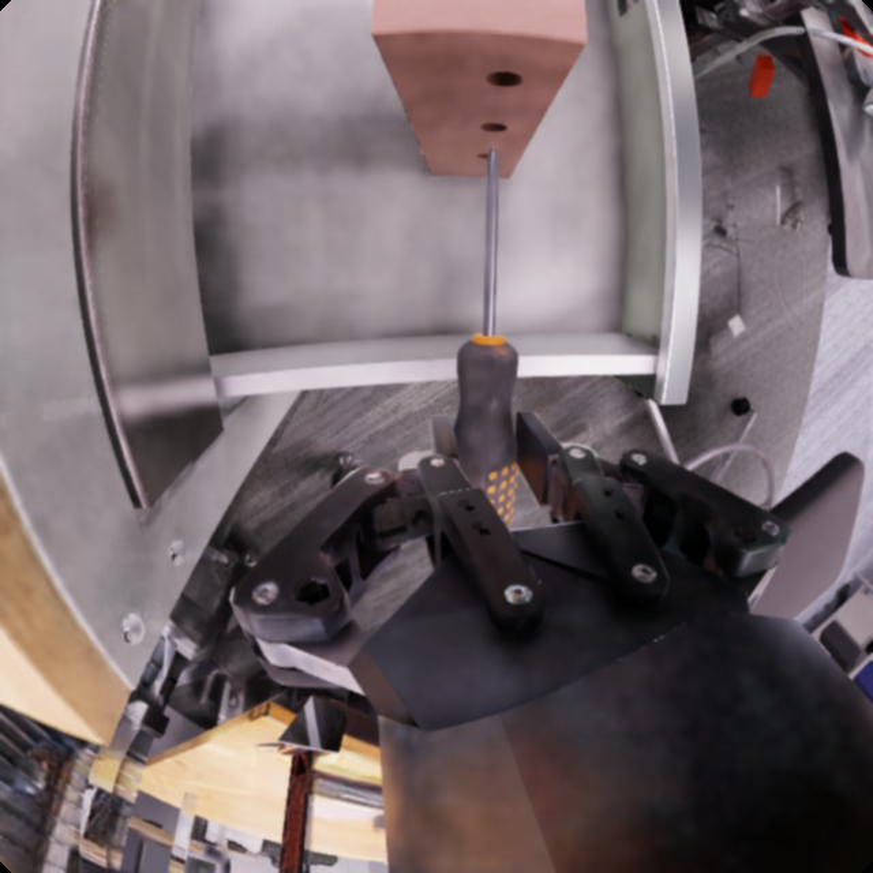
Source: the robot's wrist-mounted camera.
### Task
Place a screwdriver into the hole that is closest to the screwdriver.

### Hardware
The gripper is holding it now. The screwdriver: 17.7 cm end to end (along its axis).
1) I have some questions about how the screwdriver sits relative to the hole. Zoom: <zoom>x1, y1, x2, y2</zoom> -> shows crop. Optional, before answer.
<zoom>420, 90, 560, 230</zoom>
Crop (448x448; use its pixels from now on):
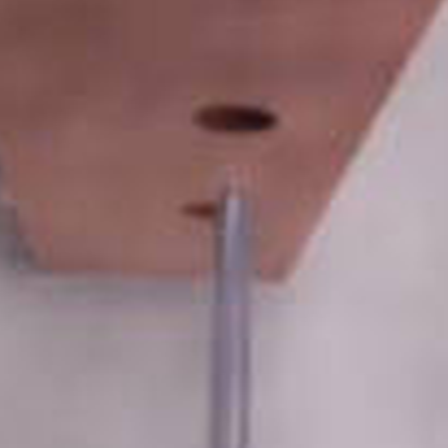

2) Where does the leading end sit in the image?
(230, 187)

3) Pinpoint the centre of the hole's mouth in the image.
(234, 119)

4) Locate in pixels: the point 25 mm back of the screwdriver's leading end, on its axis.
(228, 398)

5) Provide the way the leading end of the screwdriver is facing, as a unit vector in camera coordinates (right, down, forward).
[0.01, -0.91, -0.41]

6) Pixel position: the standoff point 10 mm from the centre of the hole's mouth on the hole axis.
(233, 201)

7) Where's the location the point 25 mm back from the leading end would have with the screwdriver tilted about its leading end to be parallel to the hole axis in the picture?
(225, 397)

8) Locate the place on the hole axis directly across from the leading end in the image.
(233, 181)

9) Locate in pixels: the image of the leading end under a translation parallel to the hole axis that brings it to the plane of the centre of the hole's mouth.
(232, 127)

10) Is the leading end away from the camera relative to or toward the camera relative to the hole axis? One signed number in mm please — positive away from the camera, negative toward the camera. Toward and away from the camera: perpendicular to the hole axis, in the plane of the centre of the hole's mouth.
2.9

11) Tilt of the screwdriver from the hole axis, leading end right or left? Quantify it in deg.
Left, 1°

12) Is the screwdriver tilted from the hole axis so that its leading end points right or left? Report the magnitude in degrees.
Left, 1°

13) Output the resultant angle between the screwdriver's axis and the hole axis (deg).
1°
